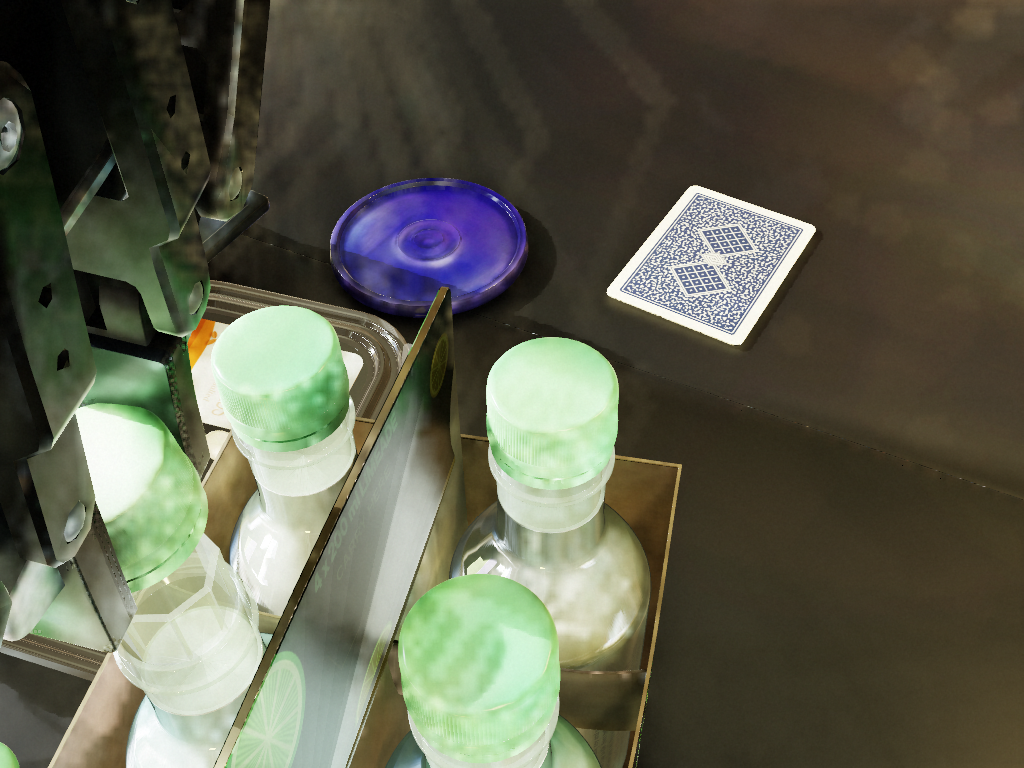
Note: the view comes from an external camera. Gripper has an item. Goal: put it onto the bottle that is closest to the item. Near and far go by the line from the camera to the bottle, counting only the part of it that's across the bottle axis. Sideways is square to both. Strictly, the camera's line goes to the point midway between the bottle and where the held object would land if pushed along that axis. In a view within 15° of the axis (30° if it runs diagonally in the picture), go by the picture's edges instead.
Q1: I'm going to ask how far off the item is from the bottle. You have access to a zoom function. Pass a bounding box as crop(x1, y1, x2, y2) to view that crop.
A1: crop(0, 400, 300, 700)
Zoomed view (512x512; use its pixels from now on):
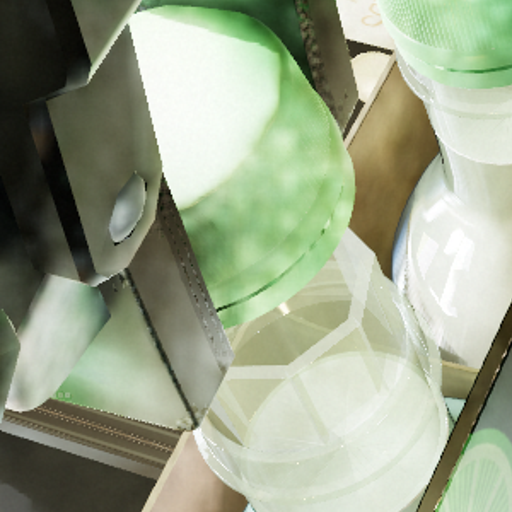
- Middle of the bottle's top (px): (270, 291)
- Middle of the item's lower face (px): (226, 216)
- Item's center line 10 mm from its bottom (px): (183, 158)
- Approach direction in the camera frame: [0.02, 0.67, 0.74]
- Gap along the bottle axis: 10.4 mm
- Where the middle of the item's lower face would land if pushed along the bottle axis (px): (256, 276)
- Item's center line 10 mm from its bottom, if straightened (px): (195, 153)

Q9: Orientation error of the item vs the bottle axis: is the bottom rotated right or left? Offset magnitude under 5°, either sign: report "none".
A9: Right

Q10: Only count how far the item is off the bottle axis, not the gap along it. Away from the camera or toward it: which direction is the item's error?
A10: Away from the camera.

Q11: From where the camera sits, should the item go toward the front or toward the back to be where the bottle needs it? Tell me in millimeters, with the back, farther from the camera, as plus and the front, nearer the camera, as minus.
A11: -2.5 mm

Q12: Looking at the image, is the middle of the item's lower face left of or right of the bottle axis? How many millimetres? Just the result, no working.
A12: 0.5 mm left
